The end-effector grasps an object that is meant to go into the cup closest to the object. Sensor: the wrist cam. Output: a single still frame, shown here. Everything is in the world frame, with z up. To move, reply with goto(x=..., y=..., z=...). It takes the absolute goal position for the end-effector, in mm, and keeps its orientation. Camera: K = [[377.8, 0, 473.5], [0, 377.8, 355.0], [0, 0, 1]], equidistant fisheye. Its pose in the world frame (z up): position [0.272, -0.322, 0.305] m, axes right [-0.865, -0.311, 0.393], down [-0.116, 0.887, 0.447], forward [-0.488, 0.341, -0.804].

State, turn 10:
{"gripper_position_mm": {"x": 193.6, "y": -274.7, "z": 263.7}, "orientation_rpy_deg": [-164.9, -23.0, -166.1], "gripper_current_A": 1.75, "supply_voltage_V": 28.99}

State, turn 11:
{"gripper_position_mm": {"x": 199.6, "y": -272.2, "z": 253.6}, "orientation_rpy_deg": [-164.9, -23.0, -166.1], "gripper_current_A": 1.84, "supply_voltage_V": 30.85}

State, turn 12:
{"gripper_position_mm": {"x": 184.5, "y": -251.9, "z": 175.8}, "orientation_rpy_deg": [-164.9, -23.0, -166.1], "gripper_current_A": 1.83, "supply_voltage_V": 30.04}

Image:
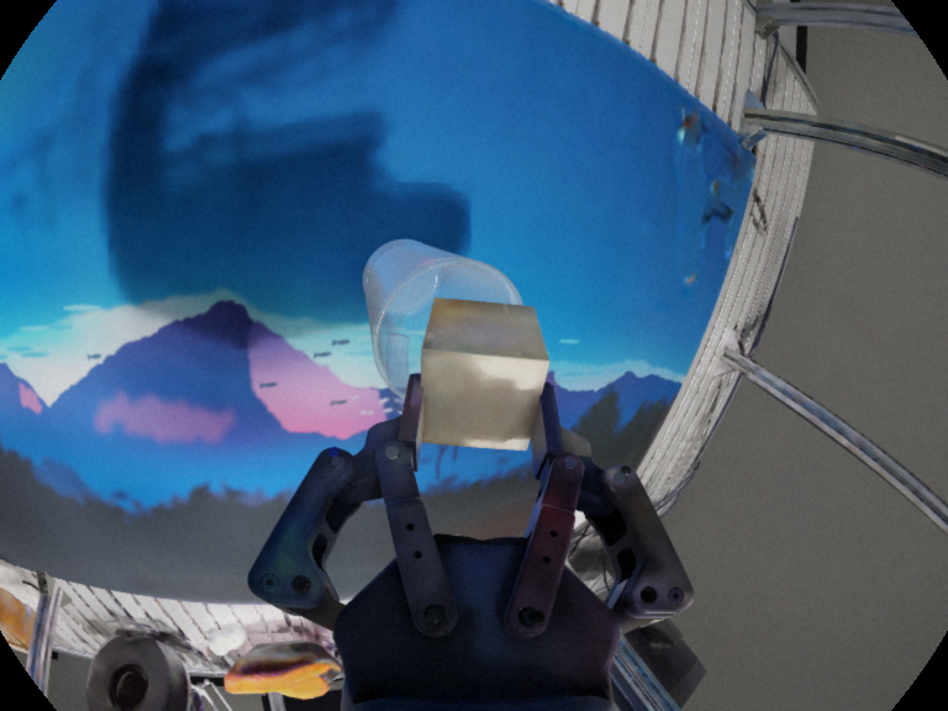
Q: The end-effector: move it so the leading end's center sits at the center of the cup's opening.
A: goto(x=192.5, y=-247.3, z=162.8)
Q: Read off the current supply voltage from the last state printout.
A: 30.04 V
